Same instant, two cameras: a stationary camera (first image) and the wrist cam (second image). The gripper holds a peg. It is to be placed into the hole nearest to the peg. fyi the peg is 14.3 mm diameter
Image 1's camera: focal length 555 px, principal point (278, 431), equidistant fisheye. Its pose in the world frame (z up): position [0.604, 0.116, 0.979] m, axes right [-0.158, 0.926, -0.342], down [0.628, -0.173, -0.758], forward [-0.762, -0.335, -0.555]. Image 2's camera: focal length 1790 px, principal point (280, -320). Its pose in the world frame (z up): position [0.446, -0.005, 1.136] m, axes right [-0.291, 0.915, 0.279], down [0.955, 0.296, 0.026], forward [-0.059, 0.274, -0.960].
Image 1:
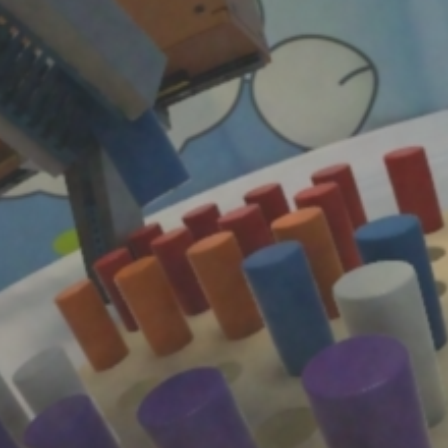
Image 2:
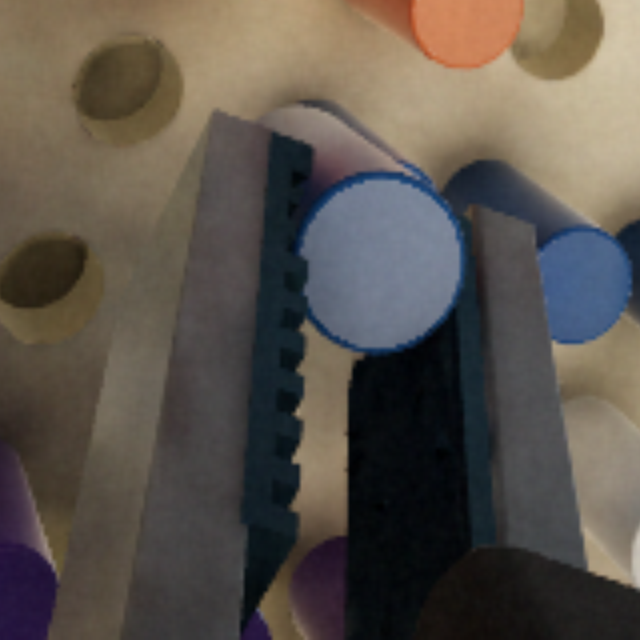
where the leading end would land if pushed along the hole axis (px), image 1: (242, 361)
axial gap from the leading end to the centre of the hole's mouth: 48.5 mm
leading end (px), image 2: (294, 176)
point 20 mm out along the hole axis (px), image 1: (185, 311)
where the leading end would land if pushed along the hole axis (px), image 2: (185, 65)
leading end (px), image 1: (166, 193)
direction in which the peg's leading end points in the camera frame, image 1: [0.46, 0.77, 0.43]
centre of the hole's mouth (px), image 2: (128, 91)
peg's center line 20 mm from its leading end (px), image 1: (124, 123)

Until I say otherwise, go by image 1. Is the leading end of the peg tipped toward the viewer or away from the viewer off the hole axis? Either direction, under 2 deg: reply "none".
toward

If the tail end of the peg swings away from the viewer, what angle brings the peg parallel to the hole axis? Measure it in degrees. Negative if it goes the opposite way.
-8

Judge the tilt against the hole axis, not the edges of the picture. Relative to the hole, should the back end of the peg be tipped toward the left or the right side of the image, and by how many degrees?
Toward the right side, 6 degrees

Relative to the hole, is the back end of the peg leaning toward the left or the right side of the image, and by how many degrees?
Toward the left side, 6 degrees
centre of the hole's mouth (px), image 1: (217, 376)
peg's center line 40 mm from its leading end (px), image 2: (379, 262)

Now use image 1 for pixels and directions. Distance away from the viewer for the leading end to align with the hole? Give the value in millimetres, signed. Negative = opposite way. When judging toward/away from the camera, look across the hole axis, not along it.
-1.7

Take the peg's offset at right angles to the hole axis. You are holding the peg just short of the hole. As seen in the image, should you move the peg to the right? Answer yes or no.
No

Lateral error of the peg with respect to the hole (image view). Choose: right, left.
Right
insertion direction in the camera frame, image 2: [-0.28, -0.03, 0.96]
